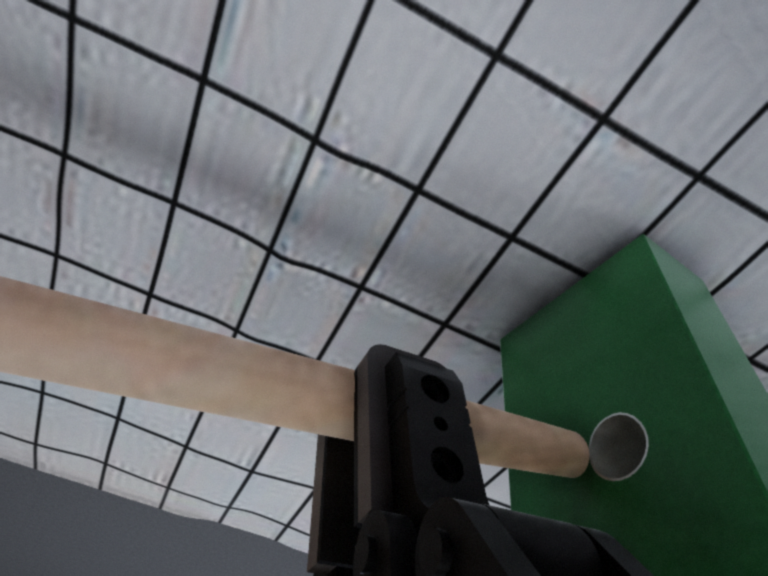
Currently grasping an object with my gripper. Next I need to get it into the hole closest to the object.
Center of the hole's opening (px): (616, 445)
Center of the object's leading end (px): (574, 454)
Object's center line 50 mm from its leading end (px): (419, 419)
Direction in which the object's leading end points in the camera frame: [0.88, 0.30, 0.37]
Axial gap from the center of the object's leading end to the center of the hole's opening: 0.0028 m
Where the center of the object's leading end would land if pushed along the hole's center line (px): (581, 458)
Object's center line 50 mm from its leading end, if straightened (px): (430, 373)
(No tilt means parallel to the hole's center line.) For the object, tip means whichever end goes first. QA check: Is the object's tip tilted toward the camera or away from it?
The tip is tilted 5° away from the camera.
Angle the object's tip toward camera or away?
toward
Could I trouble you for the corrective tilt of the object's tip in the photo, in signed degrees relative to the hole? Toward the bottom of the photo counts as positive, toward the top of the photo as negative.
+12°
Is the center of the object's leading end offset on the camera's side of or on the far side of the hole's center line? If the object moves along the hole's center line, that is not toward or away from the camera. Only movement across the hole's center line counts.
Far side
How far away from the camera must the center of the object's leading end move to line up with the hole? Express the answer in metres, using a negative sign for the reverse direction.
-0.0083
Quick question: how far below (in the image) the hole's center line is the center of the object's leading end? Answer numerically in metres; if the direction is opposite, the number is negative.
0.0078
